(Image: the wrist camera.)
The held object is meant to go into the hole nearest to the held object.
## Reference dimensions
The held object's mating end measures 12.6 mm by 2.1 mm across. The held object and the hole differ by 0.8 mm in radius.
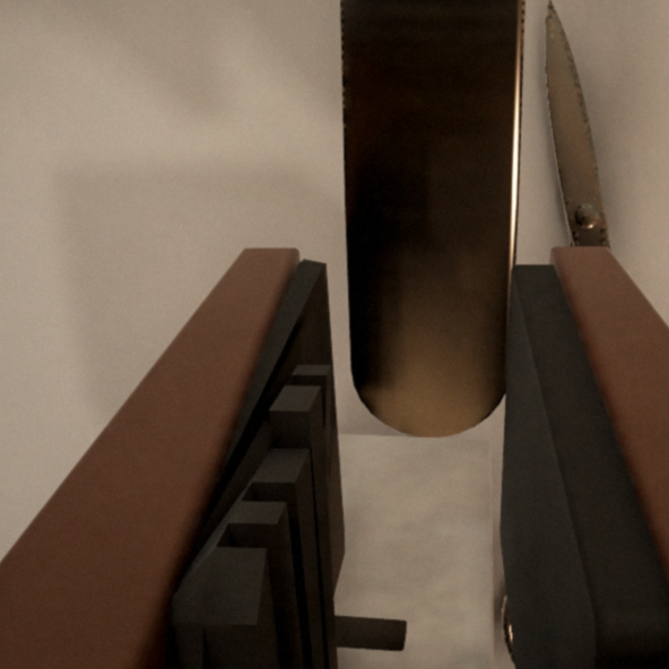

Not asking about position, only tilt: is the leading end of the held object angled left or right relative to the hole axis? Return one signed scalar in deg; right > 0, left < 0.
0
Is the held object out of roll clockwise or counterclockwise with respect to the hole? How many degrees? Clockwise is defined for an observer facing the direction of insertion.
2° counterclockwise
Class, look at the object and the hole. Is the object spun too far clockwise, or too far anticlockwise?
anticlockwise
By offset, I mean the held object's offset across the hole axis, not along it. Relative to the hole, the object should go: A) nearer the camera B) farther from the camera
A
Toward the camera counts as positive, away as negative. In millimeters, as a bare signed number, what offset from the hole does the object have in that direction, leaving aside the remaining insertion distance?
-2.7
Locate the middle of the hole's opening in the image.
(326, 630)
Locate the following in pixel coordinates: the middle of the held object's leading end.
(430, 430)
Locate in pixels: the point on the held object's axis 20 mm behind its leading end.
(431, 197)
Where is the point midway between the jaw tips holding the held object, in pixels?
(424, 407)
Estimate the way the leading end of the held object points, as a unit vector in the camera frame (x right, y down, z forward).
[0.01, 0.90, 0.43]
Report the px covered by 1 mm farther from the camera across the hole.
8.7
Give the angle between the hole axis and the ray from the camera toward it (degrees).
44
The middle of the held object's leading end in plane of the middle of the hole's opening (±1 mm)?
No
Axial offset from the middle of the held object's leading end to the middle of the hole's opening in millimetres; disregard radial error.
18.7 mm
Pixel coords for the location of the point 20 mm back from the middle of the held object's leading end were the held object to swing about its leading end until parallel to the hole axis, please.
(430, 196)
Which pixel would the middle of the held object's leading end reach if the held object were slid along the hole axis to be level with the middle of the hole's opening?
(429, 603)
